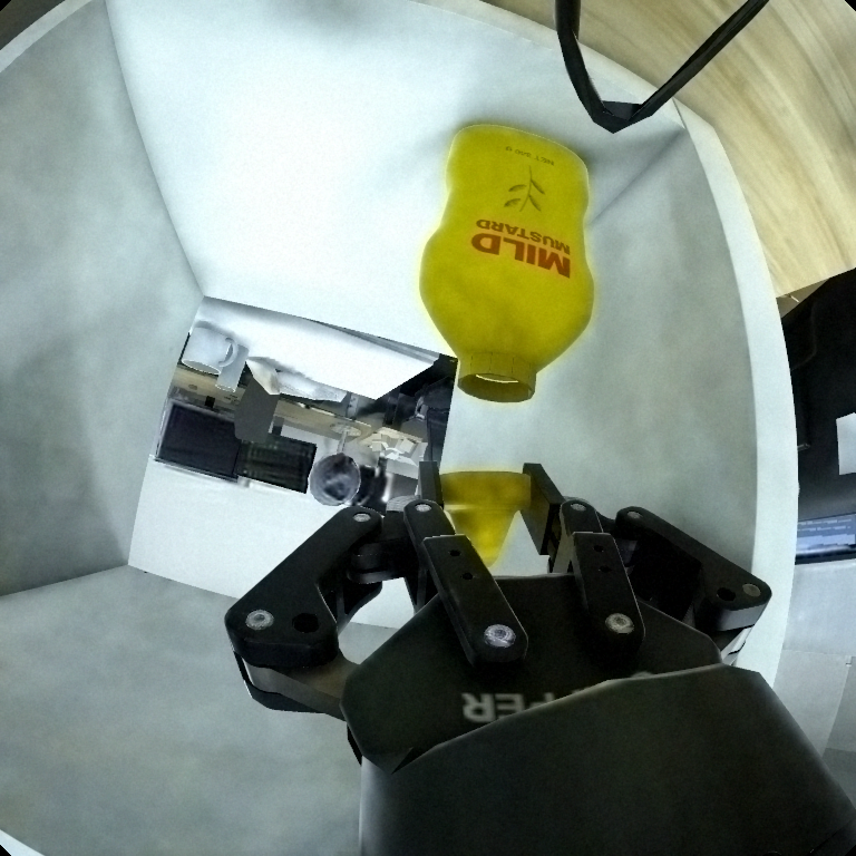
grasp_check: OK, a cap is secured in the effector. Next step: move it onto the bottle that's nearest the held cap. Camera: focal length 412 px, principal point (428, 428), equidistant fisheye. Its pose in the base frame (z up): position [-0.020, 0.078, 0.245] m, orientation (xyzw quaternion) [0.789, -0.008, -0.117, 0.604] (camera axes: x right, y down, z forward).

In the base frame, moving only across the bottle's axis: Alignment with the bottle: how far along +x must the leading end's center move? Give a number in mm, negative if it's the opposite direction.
+0.3

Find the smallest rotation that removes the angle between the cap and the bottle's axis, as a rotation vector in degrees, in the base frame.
[-1, -9, 0]

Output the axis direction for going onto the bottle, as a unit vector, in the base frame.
[0.00, 0.00, -1.00]

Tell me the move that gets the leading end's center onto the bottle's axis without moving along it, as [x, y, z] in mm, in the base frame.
[0.3, 2.7, 0.0]

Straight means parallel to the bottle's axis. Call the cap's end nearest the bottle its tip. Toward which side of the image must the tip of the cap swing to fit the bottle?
Right

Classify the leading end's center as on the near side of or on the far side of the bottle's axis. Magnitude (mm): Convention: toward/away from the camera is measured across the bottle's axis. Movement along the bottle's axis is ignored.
2.7 mm to the far side

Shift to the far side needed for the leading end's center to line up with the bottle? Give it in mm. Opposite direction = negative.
-2.7

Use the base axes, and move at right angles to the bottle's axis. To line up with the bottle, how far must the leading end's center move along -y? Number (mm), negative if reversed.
-2.7

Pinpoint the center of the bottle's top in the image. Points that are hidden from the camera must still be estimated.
(495, 389)

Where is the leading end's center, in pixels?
(482, 478)

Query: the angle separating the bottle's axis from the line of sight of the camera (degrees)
69

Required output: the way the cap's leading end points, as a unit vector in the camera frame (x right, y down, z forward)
[0.02, -0.97, 0.26]

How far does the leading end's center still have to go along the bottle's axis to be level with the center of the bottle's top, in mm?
36.6 mm

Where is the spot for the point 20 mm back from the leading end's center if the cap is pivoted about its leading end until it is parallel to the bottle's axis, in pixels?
(474, 527)

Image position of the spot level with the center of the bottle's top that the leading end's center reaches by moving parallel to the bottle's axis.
(494, 391)

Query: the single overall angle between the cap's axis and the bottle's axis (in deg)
9
